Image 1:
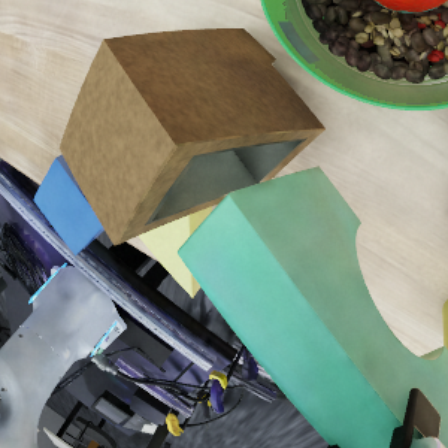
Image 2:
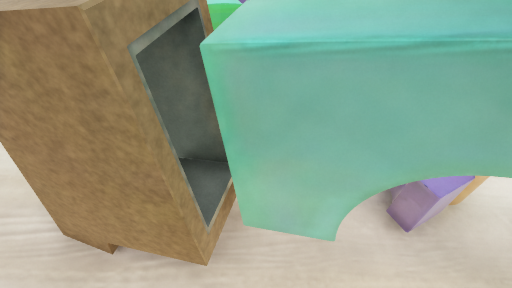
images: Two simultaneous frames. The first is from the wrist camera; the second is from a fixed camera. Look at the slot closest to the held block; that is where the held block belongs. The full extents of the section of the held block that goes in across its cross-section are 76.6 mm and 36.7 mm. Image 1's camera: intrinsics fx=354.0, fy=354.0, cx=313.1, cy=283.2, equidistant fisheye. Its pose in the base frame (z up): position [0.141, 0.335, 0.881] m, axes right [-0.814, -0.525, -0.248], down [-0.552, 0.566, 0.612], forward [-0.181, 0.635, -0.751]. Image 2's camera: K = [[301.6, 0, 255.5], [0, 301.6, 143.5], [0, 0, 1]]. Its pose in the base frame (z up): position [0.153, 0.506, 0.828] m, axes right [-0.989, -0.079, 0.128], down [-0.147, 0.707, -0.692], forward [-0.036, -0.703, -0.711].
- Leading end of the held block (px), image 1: [255, 201]
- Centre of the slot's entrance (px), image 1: [235, 173]
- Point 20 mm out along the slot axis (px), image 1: [261, 208]
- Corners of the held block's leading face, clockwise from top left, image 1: [227, 192], [318, 165], [272, 206], [175, 251]
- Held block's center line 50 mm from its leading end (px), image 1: [324, 292]
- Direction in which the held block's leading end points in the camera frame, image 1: [-0.60, -0.80, -0.10]
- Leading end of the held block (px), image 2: [243, 123]
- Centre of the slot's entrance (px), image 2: [203, 128]
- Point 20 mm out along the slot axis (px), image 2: [252, 132]
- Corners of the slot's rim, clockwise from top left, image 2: [135, 55], [197, 5], [237, 164], [207, 227]
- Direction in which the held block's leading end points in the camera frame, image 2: [-0.95, -0.10, 0.29]
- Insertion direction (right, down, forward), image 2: [-0.95, -0.09, 0.30]
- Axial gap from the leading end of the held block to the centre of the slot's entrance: 16.4 mm
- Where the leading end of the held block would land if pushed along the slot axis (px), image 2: [203, 120]
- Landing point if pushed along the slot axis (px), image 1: [234, 172]
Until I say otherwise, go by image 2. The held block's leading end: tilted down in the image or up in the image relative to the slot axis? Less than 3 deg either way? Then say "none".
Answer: none
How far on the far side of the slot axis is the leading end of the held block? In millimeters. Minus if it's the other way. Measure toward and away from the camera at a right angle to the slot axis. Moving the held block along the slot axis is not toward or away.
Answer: -0.3
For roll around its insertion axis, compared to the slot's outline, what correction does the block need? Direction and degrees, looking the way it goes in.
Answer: Counterclockwise 1.5°
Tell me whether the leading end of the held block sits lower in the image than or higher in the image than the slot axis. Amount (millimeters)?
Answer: Higher, 2.9 mm
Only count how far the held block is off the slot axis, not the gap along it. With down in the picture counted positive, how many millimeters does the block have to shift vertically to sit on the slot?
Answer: 2.9 mm
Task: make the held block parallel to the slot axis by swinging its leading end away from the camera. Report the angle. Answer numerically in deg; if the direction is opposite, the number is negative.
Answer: 0.5
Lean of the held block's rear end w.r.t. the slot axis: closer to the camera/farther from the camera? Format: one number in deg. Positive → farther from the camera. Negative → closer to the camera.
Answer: 0.5
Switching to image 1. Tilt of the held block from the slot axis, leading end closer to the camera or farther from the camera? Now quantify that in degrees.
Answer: Closer, 0.5 deg
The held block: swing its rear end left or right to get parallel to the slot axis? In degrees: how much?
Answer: Left, 0.5 deg
